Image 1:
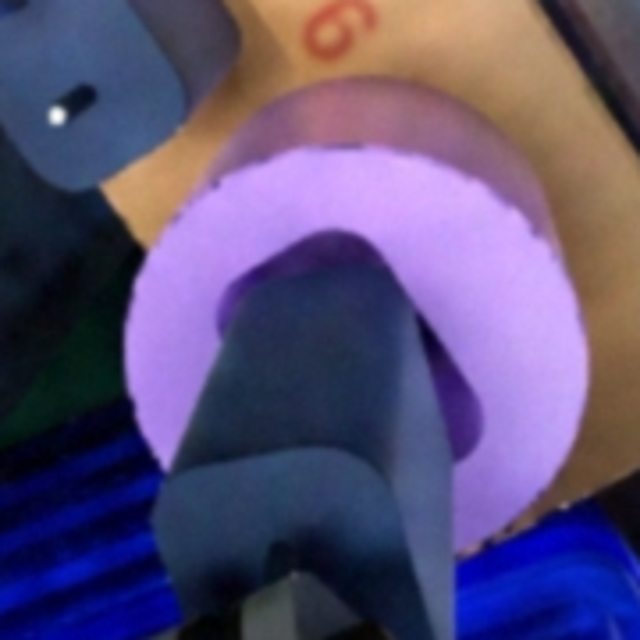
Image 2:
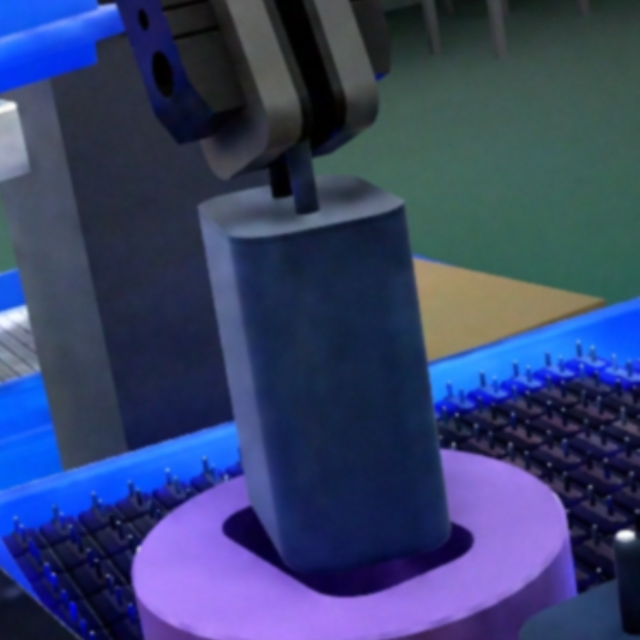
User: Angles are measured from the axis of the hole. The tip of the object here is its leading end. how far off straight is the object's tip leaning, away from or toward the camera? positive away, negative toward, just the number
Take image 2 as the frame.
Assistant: -1.7°

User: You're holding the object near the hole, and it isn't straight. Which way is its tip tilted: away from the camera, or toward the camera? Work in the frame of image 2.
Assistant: toward

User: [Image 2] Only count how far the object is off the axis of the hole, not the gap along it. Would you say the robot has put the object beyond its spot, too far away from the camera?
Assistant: Yes

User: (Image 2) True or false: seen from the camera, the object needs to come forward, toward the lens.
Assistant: True

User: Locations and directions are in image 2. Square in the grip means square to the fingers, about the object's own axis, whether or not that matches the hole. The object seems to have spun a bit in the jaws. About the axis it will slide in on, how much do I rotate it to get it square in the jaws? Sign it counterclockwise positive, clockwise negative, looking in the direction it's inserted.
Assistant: 16.1°

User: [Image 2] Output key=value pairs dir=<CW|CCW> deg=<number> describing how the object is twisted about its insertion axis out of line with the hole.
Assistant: dir=CW deg=18.5

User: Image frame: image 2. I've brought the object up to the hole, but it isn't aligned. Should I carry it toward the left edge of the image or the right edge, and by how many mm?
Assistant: The left edge, 1 mm
